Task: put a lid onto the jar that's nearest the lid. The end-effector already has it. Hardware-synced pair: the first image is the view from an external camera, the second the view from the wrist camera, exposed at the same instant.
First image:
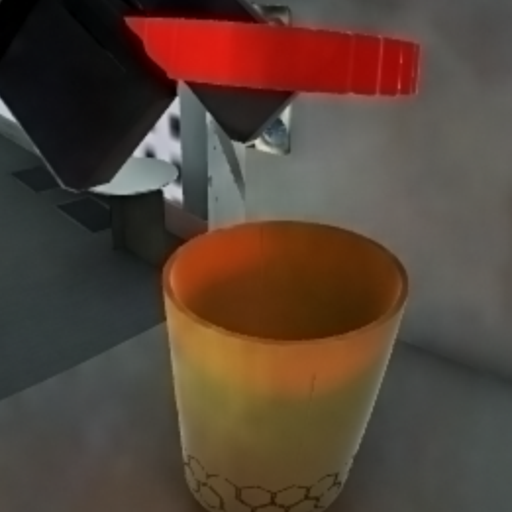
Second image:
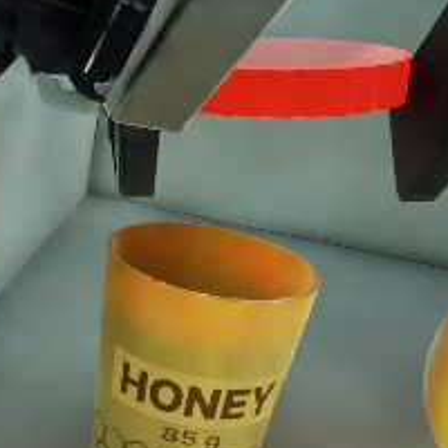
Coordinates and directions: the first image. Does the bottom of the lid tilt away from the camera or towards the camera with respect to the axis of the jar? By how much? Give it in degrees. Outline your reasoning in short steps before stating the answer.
If it were straight, the lid would be seen about 79° from end-on
It's seen about 87° from end-on
Its top leans 87 - 79 = 8° away from the camera, so its bottom points towards the camera
So: 8° towards

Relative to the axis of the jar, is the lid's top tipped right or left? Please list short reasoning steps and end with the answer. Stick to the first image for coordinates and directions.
Bottom at (260, 77)
10 mm back along its center line: (265, 15)
If it were straight, that would be at (259, 15)
The difference has a component of 5.4 px right
At about 6.24 px/mm, that's 5.4 / 6.24 = 0.9 mm
Its top leans asin(0.9 / 10) = 5° that way, so its bottom points left
So: Right
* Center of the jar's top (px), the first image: (286, 271)
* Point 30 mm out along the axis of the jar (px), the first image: (293, 108)
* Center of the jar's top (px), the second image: (212, 258)
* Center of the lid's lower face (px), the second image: (269, 94)
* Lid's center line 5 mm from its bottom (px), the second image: (271, 66)
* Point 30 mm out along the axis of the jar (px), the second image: (243, 114)
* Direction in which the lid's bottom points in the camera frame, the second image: [0.01, 0.91, 0.41]
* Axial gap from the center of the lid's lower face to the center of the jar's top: 35.3 mm
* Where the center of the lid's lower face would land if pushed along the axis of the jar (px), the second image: (230, 267)
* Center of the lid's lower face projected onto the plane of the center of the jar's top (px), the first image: (256, 273)

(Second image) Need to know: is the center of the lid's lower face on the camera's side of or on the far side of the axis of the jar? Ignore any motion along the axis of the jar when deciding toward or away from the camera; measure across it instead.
Camera's side

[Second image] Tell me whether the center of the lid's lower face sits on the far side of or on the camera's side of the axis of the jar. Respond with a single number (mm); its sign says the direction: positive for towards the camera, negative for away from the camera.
3.7
